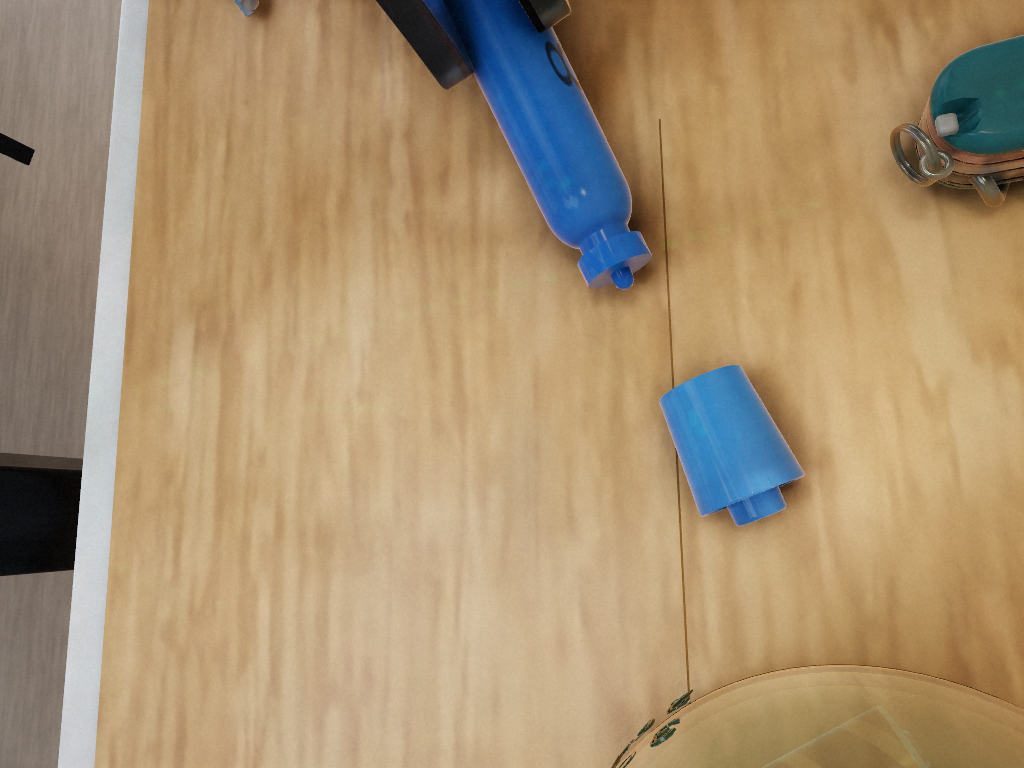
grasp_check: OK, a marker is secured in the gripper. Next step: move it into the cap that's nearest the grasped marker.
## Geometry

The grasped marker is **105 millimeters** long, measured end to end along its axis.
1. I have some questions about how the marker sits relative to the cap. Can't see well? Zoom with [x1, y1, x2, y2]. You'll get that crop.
[430, 0, 910, 480]
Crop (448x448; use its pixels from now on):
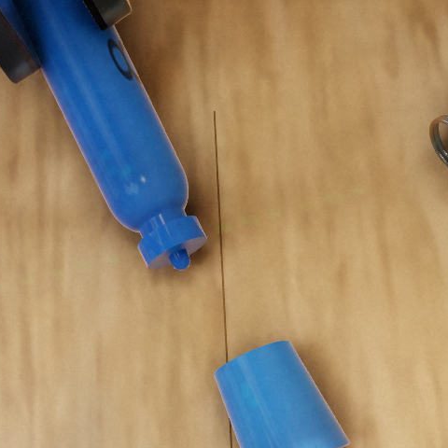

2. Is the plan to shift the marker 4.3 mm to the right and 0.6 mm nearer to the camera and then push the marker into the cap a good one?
No. Tilt the marker's tail end 7° further from the camera, pivoting on its leading end. Then make that move, and guide it straight in.
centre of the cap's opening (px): (251, 358)
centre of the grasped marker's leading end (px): (184, 269)
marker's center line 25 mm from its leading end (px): (132, 161)
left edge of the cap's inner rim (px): (216, 373)
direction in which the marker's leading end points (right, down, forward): [0.40, 0.90, -0.16]
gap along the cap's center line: 21.9 mm
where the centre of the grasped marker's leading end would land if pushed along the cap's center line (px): (230, 368)
